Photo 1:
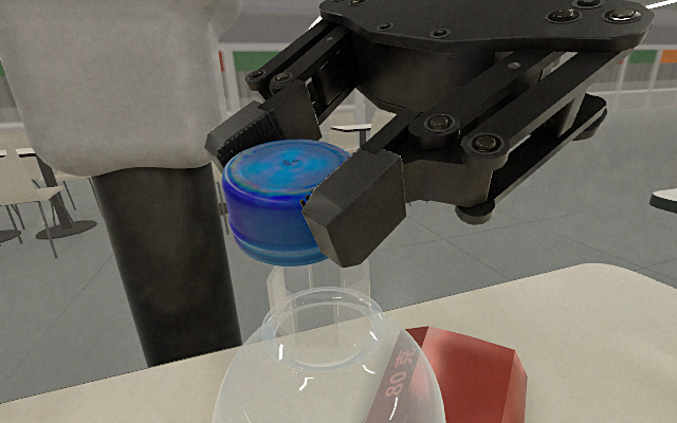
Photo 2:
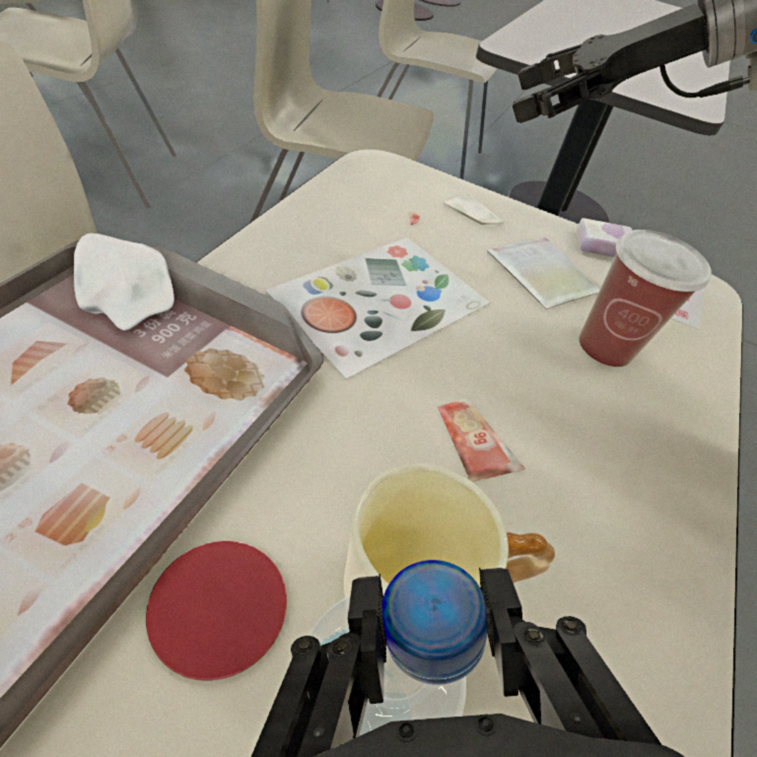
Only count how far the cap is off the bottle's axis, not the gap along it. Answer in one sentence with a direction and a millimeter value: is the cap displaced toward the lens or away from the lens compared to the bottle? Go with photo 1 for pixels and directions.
It is displaced 6.4 mm away from the lens.
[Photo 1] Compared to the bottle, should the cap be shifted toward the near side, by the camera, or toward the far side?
Toward the near side, 6.4 mm.
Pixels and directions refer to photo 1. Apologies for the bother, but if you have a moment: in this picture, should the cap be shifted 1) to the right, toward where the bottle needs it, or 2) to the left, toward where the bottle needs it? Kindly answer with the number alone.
1
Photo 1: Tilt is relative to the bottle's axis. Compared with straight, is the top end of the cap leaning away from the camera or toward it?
Toward
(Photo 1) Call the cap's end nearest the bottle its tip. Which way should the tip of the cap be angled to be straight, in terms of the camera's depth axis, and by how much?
Toward the camera, 17°
